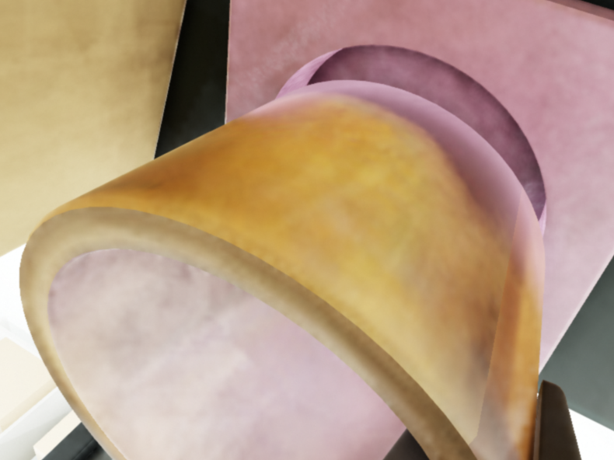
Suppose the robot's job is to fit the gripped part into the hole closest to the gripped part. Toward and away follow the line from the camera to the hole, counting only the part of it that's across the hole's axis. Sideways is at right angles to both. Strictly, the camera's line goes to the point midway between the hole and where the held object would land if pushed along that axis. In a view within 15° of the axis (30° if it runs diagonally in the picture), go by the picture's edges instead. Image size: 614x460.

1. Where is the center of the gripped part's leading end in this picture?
[374, 236]
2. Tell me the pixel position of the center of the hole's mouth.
[389, 193]
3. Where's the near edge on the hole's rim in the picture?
[471, 77]
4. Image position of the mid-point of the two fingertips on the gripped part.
[508, 388]
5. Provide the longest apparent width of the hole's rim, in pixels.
305
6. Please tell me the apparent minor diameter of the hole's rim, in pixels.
241
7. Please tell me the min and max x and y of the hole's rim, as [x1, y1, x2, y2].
[264, 45, 545, 312]
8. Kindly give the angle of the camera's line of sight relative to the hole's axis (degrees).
41
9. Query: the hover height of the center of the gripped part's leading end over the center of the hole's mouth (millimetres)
12.9
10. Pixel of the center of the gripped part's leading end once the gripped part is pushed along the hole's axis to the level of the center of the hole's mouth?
[394, 207]
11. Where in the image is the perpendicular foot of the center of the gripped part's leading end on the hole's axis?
[368, 221]
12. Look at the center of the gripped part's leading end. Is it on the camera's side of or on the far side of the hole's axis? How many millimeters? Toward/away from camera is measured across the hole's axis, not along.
2.9 mm to the far side
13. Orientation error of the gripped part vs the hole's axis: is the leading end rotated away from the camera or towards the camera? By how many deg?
1 degree towards
